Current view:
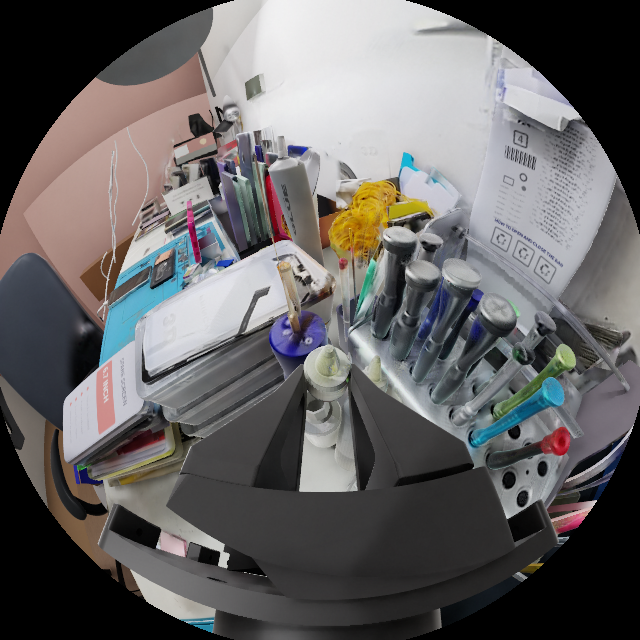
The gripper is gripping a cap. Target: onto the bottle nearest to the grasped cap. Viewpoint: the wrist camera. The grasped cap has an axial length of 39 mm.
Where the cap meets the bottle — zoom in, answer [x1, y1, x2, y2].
[240, 280, 380, 420]
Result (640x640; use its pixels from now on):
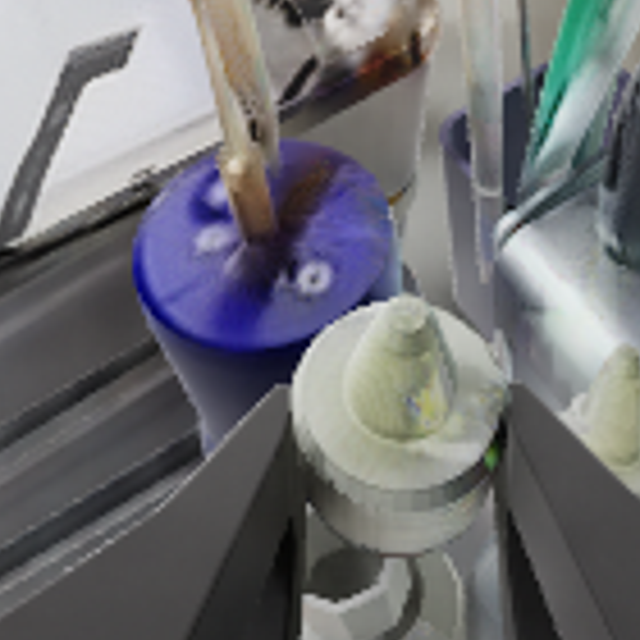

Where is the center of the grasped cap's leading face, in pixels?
(395, 466)

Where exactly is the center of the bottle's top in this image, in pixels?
(334, 552)

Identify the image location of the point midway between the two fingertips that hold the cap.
(399, 427)

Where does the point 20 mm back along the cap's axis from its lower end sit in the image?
(396, 398)

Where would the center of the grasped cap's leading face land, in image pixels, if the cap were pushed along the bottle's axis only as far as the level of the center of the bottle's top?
(412, 537)

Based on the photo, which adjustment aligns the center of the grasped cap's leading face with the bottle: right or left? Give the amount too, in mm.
11 mm left

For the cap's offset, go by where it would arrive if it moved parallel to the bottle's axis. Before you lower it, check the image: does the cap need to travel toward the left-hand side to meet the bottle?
Yes

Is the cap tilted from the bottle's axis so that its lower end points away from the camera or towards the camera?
away

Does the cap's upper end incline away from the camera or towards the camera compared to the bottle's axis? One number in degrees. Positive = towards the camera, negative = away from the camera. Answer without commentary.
+5.2

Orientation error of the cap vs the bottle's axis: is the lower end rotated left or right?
left

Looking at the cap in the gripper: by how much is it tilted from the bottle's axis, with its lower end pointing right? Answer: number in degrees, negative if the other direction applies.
-4.4
